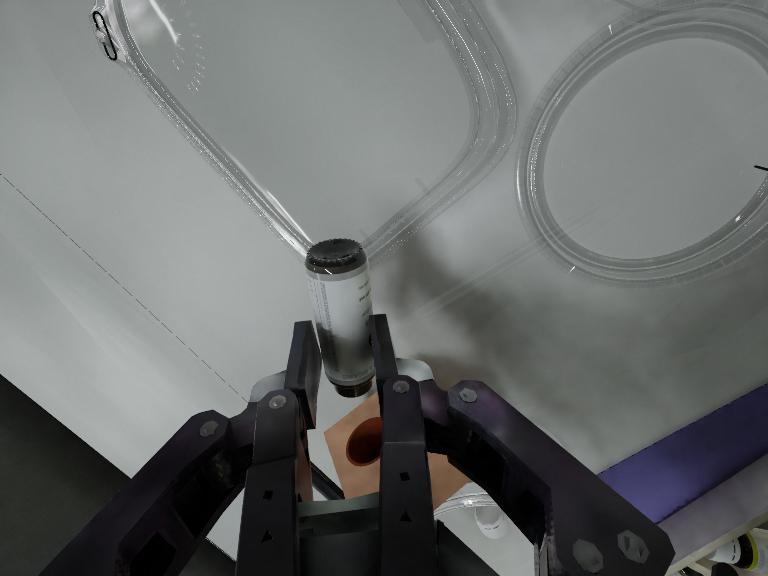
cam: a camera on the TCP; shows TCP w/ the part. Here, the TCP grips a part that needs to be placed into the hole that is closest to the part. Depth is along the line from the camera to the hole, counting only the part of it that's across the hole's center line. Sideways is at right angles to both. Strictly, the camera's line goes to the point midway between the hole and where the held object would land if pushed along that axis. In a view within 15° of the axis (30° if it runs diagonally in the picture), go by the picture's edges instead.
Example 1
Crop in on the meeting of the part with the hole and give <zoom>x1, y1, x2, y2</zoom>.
<zoom>200, 180, 530, 510</zoom>
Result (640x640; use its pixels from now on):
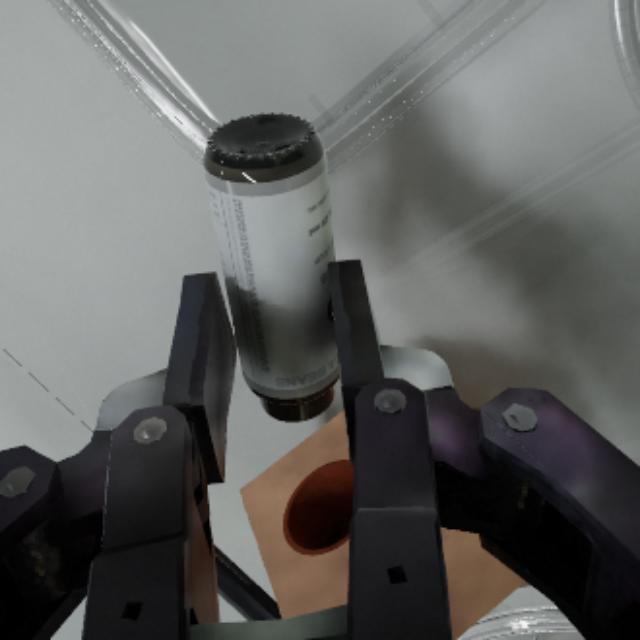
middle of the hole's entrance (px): (327, 505)
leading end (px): (297, 393)
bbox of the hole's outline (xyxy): [287, 464, 368, 550]
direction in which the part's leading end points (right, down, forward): [0.06, 0.85, 0.53]
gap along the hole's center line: 38.1 mm
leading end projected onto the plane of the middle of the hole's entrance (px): (369, 483)
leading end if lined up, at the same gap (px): (251, 417)

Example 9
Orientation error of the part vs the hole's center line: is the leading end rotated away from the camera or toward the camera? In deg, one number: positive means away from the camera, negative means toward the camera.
+14

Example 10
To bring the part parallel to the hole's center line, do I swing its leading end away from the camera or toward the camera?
toward

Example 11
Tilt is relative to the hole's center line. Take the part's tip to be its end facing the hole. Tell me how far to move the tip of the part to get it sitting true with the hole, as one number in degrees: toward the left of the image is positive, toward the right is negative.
-21°
